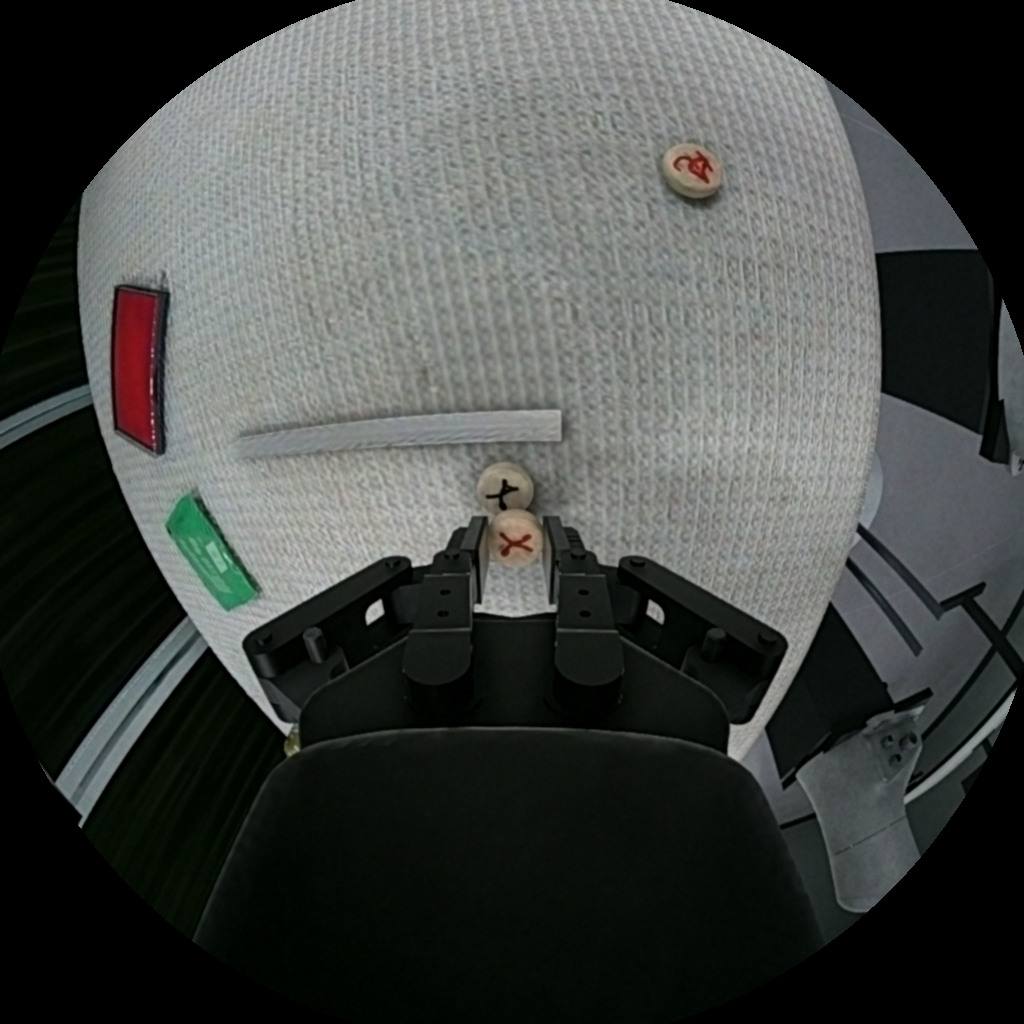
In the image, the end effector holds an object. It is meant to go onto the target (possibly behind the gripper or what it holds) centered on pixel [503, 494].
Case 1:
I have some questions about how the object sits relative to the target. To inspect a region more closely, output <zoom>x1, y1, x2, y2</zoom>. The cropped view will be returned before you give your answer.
<zoom>430, 470, 590, 630</zoom>
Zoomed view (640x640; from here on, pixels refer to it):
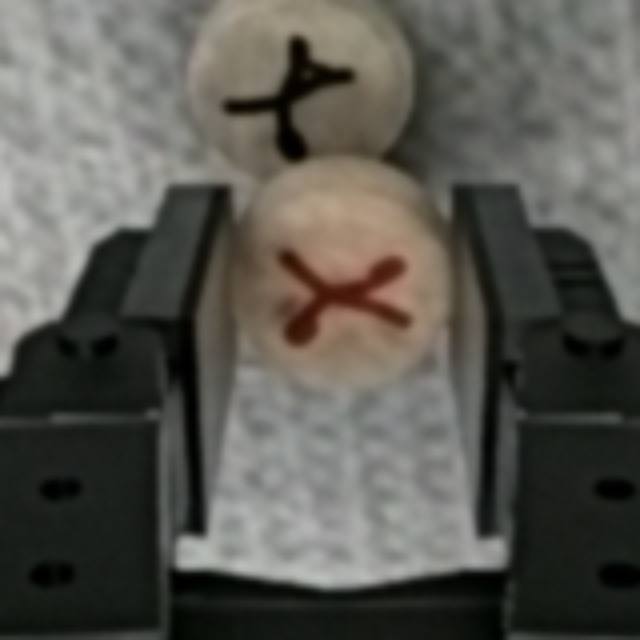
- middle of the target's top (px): x=293, y=99
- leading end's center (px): x=342, y=250
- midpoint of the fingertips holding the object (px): x=342, y=292
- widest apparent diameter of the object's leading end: 213 px
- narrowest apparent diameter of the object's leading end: 190 px
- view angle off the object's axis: 26°
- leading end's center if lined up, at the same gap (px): x=286, y=118
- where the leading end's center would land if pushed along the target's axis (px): x=347, y=229
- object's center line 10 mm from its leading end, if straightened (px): x=331, y=298
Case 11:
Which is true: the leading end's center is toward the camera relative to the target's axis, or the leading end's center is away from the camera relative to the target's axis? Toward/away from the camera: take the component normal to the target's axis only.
away
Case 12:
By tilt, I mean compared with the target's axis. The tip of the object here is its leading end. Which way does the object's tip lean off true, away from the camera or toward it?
Away
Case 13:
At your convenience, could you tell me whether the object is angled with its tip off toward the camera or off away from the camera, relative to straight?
Away
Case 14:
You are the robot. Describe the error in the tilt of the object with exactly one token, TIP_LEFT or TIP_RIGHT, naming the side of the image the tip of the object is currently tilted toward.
TIP_LEFT
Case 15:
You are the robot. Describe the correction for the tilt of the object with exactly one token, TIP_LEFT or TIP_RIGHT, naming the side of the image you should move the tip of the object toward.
TIP_RIGHT
